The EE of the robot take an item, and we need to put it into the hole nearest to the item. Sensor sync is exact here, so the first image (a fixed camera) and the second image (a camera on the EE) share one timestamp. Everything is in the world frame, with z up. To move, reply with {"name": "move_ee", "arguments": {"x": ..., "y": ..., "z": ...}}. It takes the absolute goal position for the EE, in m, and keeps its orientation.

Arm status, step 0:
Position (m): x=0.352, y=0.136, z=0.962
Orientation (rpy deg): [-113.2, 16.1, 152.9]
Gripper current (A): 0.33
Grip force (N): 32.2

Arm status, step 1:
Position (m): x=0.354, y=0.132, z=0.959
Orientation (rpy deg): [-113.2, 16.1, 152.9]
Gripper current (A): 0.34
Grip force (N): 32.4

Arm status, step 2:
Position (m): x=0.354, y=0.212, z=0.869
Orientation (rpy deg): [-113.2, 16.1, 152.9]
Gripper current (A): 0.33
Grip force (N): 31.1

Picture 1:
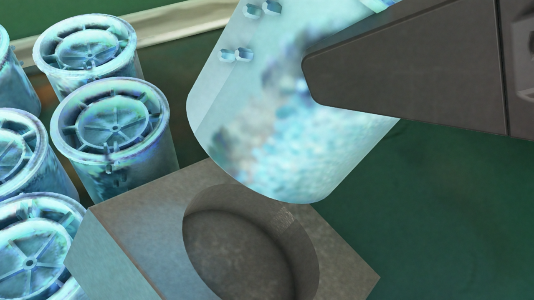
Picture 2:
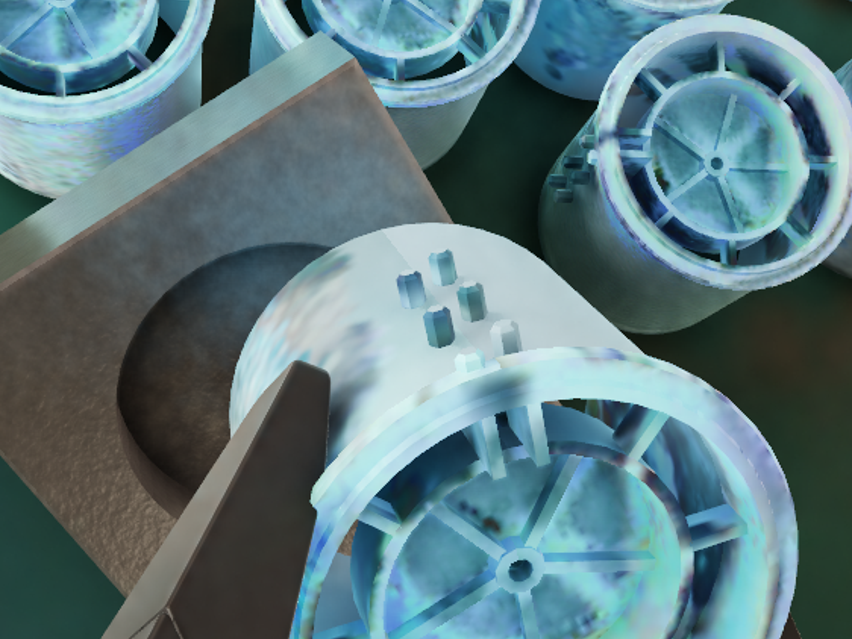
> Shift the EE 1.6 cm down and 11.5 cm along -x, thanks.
{"name": "move_ee", "arguments": {"x": 0.239, "y": 0.212, "z": 0.853}}

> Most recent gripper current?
0.33 A
